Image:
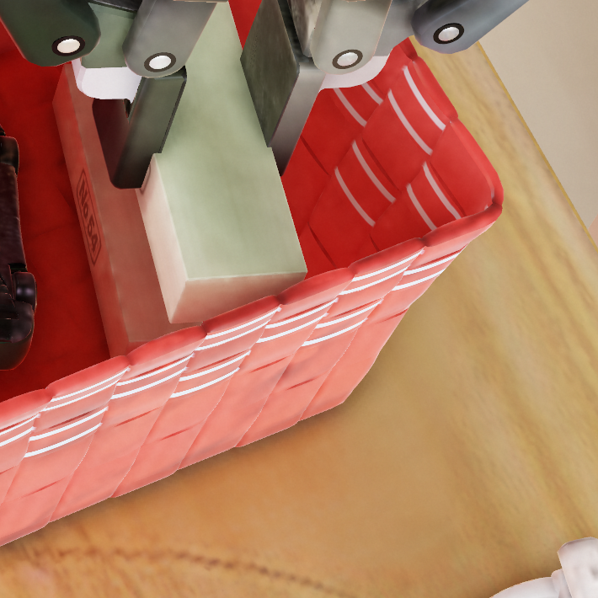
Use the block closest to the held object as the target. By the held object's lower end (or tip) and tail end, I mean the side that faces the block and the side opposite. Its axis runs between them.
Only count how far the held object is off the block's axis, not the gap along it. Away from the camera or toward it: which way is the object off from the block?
toward

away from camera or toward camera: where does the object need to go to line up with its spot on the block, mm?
away from camera, 26 mm

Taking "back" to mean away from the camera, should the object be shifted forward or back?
back
